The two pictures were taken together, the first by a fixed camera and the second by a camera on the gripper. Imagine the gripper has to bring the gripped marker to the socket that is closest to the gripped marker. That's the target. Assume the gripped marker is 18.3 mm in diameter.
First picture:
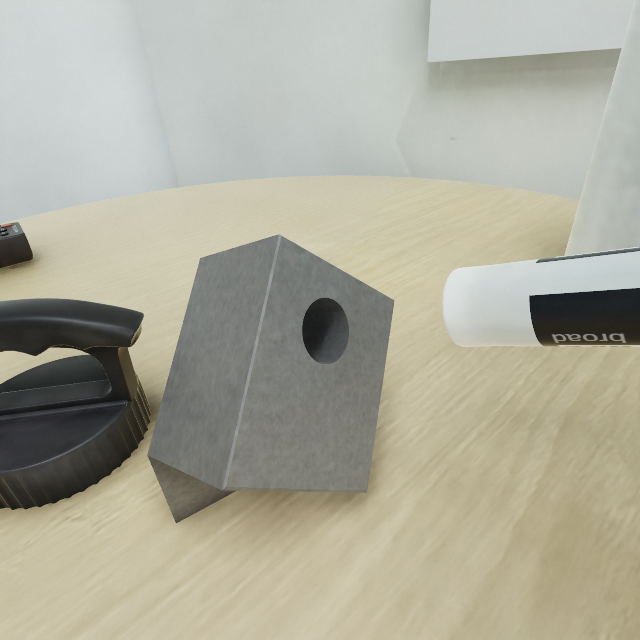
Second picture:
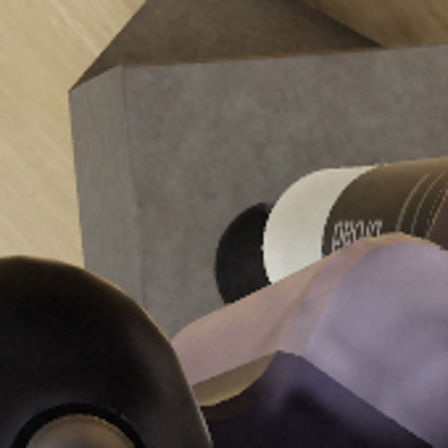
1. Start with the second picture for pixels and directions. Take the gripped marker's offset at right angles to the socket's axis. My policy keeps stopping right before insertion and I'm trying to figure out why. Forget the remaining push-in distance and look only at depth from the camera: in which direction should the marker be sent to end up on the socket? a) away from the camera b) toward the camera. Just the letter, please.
a
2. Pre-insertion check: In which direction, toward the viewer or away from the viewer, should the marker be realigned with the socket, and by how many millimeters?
Away from the viewer, 6.4 mm
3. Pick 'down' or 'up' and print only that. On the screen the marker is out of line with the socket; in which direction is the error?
up
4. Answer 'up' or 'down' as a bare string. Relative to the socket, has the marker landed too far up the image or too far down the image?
up
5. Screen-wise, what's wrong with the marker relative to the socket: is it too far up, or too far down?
It's too far up on the screen.
